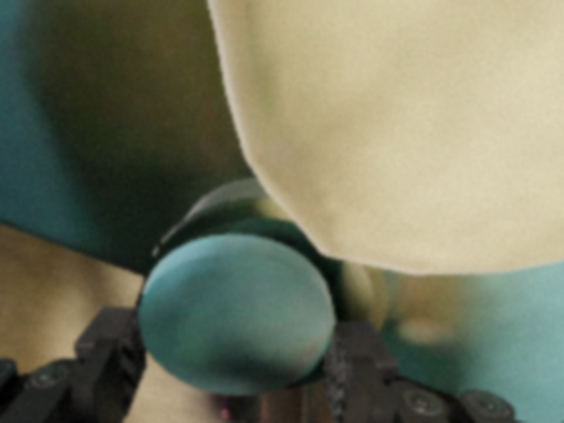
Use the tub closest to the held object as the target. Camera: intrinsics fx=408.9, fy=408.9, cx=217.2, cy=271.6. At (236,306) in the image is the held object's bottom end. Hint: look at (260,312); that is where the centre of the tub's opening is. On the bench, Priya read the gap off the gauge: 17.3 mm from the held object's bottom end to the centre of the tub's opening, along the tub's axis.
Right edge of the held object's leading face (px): (326,309)
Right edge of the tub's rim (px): (370,317)
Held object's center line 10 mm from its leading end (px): (234,337)
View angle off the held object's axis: 42.9°
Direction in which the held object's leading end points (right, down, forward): [0.07, -0.62, 0.78]
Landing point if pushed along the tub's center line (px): (239,265)
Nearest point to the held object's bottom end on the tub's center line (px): (260,356)
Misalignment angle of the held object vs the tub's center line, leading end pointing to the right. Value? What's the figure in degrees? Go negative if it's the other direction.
-0.9
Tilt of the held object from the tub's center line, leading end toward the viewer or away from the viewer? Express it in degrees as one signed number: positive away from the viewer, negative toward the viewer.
-1.8
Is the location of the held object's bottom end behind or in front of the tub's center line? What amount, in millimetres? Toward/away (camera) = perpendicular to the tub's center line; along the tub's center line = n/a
In front, 17.0 mm
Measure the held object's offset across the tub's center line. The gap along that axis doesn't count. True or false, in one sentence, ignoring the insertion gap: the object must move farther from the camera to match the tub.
True, it must move farther from the camera.
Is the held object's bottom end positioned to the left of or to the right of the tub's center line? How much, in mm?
Left, 6.5 mm
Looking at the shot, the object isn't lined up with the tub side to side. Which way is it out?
Left
